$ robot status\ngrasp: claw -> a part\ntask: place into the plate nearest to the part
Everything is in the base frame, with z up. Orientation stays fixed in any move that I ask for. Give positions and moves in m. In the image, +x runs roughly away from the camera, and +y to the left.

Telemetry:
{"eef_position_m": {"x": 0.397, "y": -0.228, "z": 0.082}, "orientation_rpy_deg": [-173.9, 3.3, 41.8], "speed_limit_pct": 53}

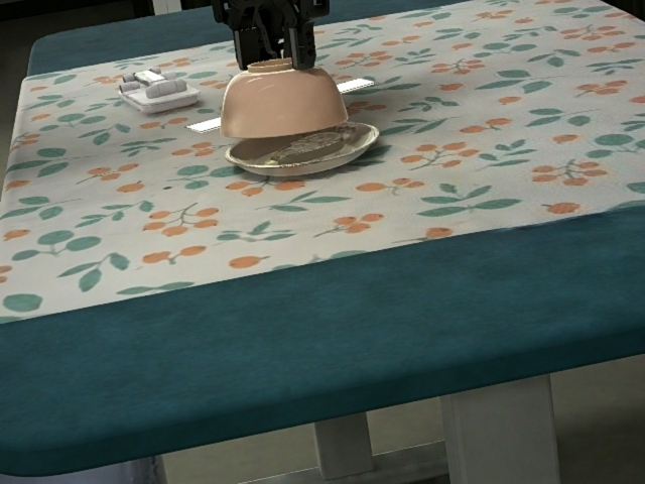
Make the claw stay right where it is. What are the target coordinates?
{"x": 0.397, "y": -0.228, "z": 0.082}
